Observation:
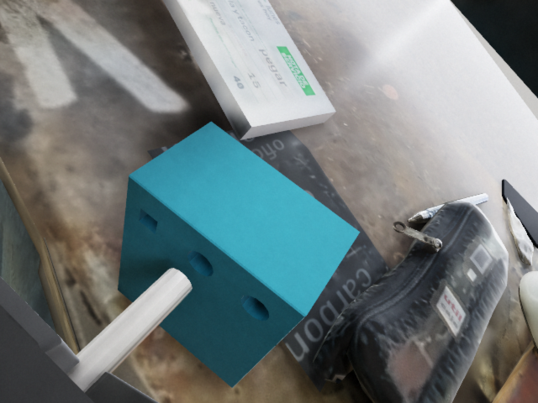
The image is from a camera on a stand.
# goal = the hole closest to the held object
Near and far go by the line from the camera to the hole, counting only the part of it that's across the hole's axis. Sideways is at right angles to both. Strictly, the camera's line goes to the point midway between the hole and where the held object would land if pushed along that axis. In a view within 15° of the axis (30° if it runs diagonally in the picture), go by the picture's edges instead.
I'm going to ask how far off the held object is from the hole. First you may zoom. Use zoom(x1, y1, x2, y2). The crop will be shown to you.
zoom(100, 240, 240, 380)
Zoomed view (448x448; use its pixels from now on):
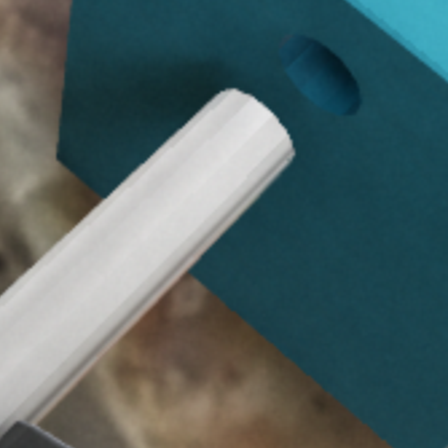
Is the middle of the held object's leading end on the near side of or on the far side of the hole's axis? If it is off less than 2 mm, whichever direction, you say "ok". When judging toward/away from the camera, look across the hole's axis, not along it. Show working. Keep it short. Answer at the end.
Leading end at (256,127), hole at (319,75)
Gap along the axis ≈ 7.6 mm
Pushed straight in, it lands at (304,79)
Its miss has a component of 13.8 px to the far side
Scale that way ≈ 4.6 px/mm
Offset = 13.8 / 4.6 = 3.0 mm
=> far side
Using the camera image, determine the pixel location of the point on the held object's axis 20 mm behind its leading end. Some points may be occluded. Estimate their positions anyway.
(107,273)
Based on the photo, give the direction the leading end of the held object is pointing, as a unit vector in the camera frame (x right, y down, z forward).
[0.54, -0.54, 0.65]
